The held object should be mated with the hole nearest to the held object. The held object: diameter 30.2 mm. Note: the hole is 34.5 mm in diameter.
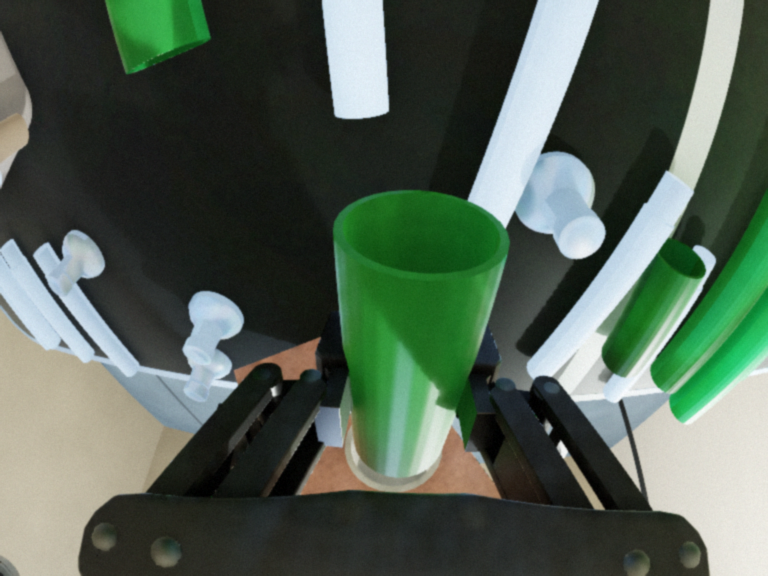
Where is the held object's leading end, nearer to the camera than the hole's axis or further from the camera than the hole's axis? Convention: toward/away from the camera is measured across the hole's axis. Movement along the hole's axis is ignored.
Nearer
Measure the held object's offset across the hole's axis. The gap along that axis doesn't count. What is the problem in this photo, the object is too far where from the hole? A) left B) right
B
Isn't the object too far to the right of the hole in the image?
Yes
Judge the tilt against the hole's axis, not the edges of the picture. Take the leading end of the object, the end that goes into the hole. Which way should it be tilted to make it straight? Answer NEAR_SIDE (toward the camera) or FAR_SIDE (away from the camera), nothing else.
FAR_SIDE
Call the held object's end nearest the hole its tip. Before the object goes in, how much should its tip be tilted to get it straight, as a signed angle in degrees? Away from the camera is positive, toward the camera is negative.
+4°
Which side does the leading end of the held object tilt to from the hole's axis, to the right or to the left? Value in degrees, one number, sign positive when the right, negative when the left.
-1
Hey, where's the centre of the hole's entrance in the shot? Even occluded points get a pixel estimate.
[393, 445]
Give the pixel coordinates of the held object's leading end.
[398, 436]
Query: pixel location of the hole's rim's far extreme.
[397, 408]
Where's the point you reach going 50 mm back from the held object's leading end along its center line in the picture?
[410, 338]
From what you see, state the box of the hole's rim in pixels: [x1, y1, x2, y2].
[351, 408, 435, 485]
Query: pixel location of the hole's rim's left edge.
[351, 441]
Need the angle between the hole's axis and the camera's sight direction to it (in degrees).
20 deg
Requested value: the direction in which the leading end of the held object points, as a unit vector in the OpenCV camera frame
[-0.02, 0.77, 0.64]
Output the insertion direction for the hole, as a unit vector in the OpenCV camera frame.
[0.00, 0.72, 0.69]
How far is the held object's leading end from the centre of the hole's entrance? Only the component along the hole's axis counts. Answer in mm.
24 mm
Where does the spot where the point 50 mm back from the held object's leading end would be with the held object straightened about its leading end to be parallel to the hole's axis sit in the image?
[407, 351]
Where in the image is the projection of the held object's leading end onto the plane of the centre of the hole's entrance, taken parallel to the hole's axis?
[396, 457]
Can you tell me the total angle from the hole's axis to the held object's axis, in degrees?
4 deg
